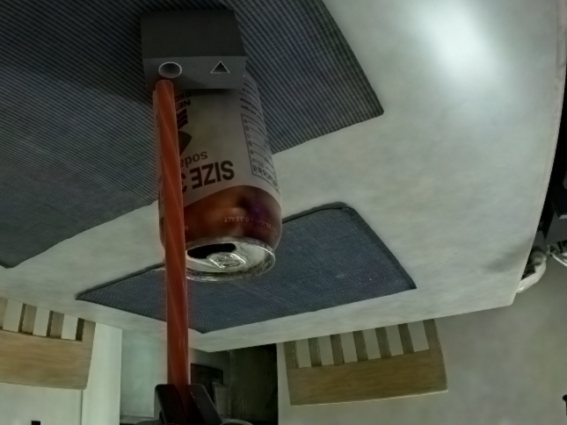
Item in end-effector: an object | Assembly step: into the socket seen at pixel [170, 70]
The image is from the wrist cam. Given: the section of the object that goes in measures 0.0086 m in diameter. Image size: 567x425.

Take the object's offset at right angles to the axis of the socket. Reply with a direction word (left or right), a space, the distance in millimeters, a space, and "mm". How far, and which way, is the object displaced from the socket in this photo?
left 3.5 mm
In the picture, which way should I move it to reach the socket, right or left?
right
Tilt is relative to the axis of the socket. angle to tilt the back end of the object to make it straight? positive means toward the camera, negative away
+4.5°
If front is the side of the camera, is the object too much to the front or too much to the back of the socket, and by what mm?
Too much to the back, 8.3 mm.
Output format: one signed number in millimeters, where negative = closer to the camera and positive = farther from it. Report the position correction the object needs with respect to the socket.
-8.3
